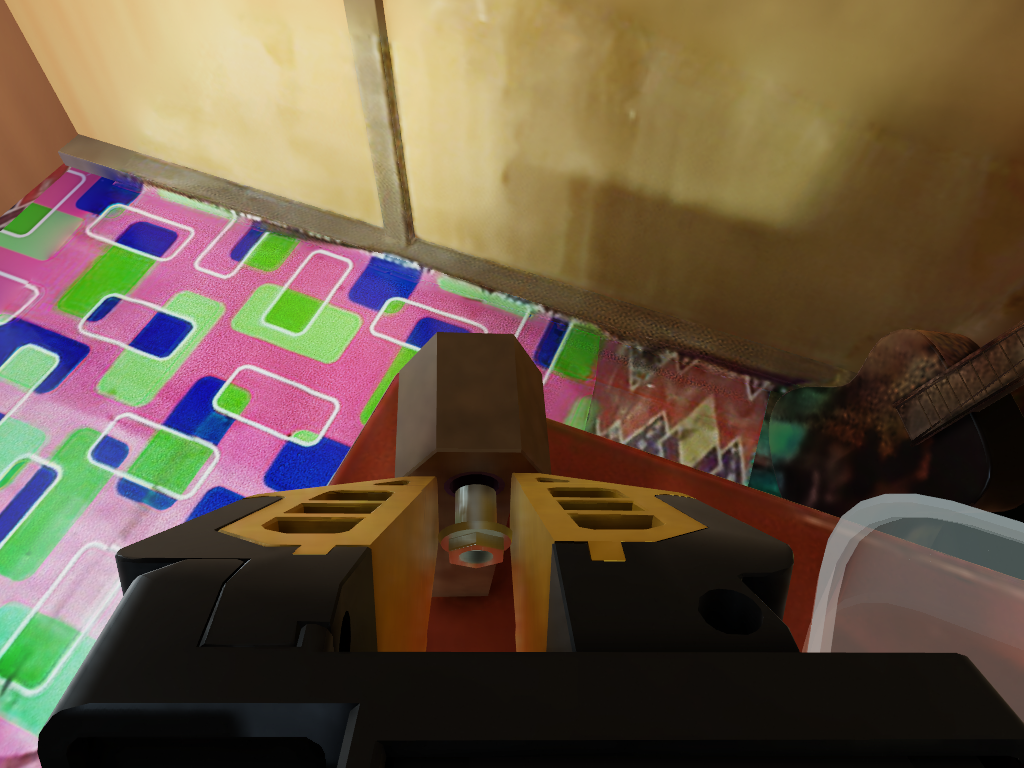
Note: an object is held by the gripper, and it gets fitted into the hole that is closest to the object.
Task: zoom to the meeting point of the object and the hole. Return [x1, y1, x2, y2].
[380, 390, 550, 560]
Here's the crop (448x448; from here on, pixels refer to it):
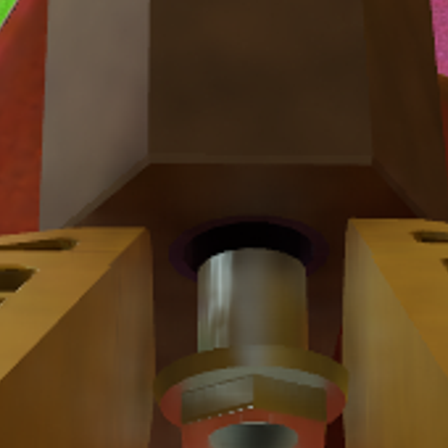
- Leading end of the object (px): (251, 273)
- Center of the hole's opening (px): (248, 253)
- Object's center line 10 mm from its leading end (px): (253, 400)
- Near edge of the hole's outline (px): (248, 221)
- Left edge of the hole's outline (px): (182, 256)
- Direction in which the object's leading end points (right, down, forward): [-0.04, -0.82, 0.57]

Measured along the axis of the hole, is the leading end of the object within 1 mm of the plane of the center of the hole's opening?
No
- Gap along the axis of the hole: 3.0 mm
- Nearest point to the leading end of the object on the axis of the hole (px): (249, 289)
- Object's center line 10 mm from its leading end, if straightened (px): (255, 400)

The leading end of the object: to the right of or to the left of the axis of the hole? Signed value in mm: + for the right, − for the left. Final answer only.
0.2

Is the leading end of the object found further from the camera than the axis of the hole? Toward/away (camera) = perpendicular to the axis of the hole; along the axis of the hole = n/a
No

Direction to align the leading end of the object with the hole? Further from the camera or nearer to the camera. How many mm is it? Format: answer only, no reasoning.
2.7 mm further

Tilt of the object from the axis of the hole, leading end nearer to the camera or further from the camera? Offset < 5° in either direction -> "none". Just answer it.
none
